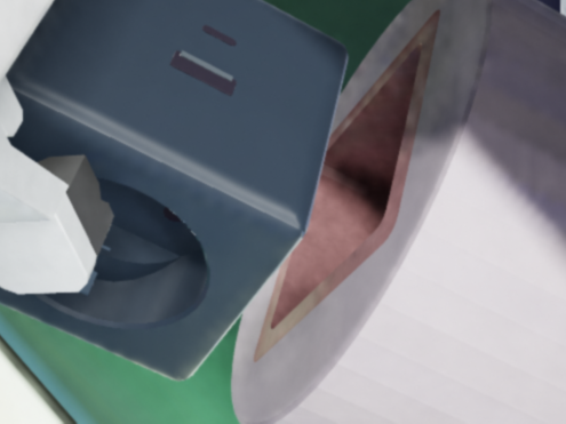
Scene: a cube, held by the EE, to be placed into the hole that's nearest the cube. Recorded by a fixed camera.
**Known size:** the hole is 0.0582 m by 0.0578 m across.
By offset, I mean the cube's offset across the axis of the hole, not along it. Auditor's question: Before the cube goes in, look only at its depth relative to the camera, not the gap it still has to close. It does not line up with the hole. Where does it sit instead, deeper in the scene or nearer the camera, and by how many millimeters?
Nearer the camera, 31.6 mm
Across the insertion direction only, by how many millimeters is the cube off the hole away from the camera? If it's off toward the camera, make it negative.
-31.6 mm
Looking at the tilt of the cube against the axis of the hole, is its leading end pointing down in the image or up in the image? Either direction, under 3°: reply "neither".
neither
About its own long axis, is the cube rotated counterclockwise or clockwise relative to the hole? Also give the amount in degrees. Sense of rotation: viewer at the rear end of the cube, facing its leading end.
Counterclockwise, 7.5°
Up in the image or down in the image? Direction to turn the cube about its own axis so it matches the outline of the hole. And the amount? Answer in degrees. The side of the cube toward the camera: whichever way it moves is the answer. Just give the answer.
Down, 7.5°
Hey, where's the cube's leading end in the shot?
[274, 216]
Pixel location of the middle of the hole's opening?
[345, 186]
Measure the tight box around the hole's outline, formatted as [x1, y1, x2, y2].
[268, 36, 424, 333]
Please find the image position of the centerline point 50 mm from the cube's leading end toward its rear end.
[50, 107]
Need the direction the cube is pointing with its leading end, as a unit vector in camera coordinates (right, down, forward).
[0.87, 0.45, 0.21]
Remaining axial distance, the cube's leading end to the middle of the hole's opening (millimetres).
19.0 mm
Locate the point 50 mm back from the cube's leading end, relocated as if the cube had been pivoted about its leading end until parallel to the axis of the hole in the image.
[50, 107]
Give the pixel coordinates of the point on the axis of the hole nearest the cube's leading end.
[277, 151]
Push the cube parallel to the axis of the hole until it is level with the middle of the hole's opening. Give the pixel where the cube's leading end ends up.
[353, 254]
